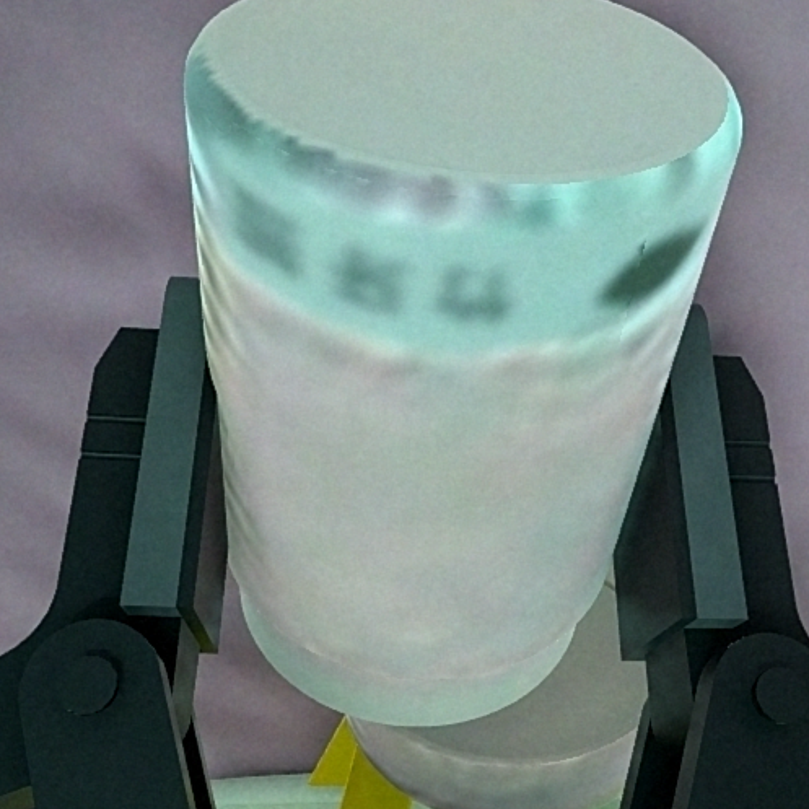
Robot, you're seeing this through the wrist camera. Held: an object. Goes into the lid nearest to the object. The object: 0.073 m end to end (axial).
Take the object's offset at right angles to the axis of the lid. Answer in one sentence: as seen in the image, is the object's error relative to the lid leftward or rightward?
Its error is leftward.
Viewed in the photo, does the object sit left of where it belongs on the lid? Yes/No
Yes
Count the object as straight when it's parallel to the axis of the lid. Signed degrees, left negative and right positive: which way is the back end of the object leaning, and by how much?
+7.6°
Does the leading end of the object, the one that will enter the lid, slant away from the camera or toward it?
away
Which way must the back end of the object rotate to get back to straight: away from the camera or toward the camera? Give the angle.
Away from the camera, 5.8°
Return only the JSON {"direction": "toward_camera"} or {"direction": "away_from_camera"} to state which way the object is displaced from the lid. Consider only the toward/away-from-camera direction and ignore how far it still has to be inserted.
{"direction": "away_from_camera"}
